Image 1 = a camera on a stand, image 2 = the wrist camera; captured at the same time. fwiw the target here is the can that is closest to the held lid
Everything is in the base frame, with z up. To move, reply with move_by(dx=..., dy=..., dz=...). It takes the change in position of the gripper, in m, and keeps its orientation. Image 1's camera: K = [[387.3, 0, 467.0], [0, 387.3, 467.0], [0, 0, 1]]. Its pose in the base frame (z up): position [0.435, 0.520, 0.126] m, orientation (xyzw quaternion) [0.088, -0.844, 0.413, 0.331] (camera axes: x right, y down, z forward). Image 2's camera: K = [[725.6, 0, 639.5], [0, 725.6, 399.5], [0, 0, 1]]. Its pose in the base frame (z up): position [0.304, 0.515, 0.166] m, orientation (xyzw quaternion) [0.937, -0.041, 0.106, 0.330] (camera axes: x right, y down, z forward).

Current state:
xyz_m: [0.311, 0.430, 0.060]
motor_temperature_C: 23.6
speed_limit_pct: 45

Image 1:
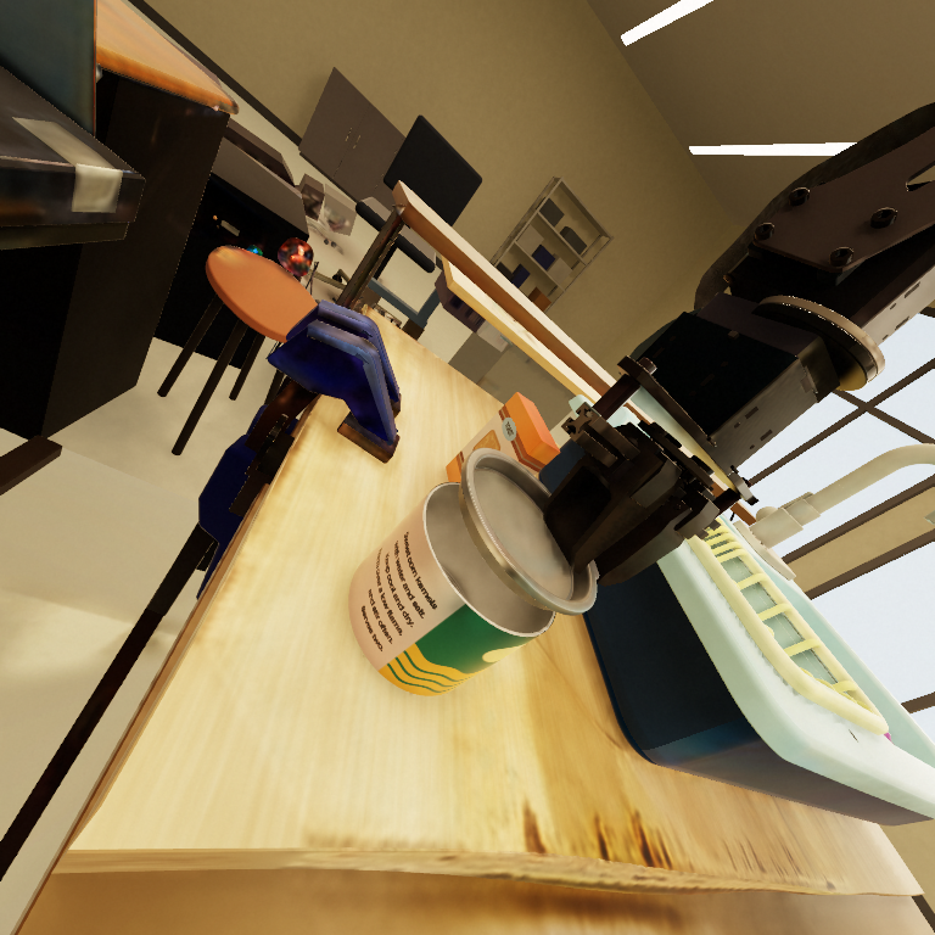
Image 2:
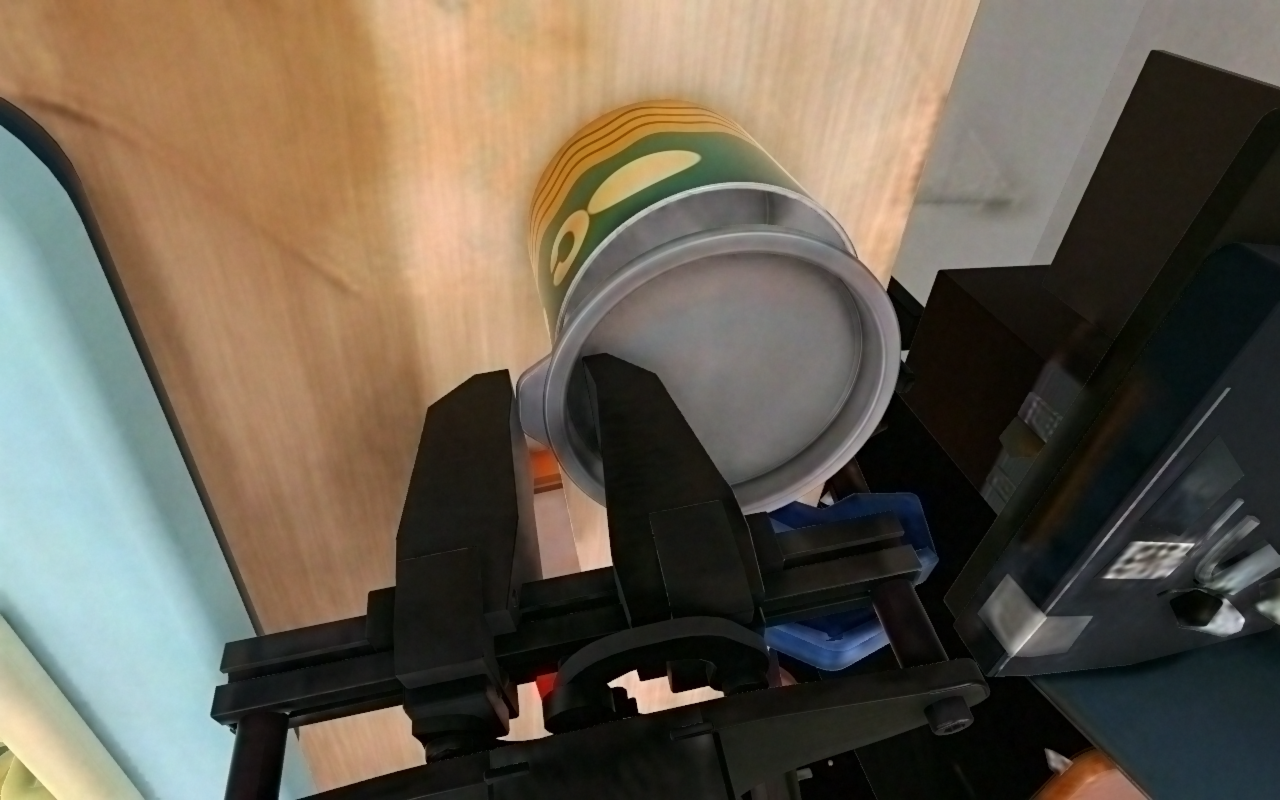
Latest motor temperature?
23.6 C

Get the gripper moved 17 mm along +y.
move_by(dx=0.000, dy=0.017, dz=0.000)
